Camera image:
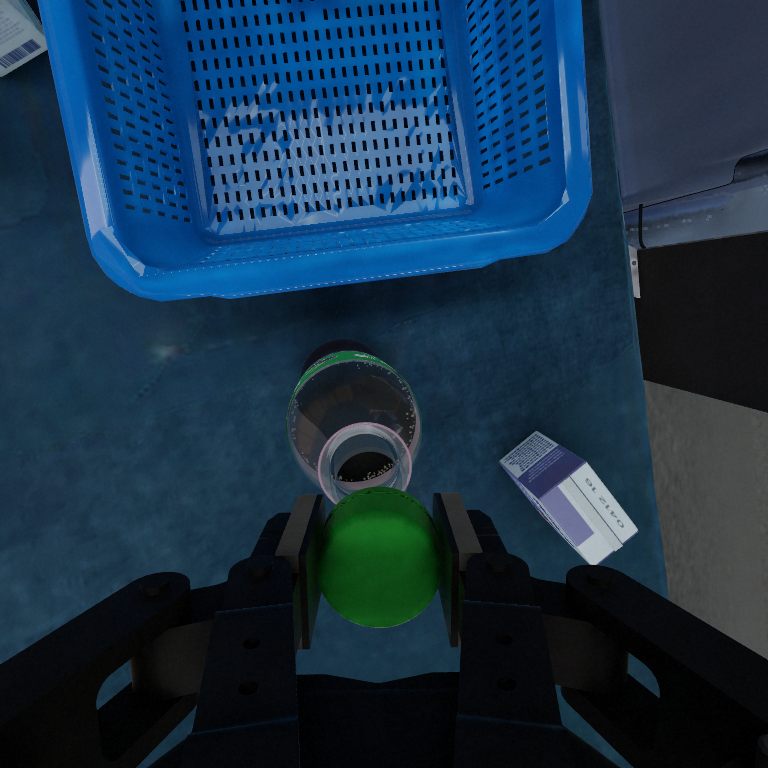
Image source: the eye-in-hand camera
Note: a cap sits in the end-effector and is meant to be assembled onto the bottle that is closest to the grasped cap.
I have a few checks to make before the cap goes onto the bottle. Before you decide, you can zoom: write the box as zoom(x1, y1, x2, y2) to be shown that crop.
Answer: zoom(270, 410, 510, 650)
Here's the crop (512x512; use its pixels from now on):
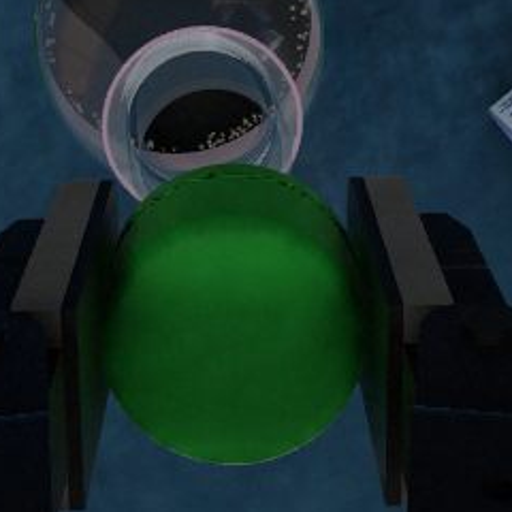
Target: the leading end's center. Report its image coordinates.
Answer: (233, 281)
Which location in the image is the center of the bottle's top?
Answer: (211, 158)
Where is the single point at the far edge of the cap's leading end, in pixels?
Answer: (260, 393)
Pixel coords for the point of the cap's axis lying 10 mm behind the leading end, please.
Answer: (233, 318)
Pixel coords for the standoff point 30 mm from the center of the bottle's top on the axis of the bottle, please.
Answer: (230, 237)
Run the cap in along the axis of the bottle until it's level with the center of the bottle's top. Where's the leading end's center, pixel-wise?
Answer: (211, 184)
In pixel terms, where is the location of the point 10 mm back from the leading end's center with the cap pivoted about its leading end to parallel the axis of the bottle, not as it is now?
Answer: (242, 318)
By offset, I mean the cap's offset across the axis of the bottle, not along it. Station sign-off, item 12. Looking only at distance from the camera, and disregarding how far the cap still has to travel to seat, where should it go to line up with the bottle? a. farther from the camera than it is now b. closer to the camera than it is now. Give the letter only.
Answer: b
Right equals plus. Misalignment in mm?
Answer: -1 mm
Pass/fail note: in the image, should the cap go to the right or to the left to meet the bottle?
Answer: To the right
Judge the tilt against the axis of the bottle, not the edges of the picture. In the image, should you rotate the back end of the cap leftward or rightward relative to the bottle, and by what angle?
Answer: Rightward, 6°
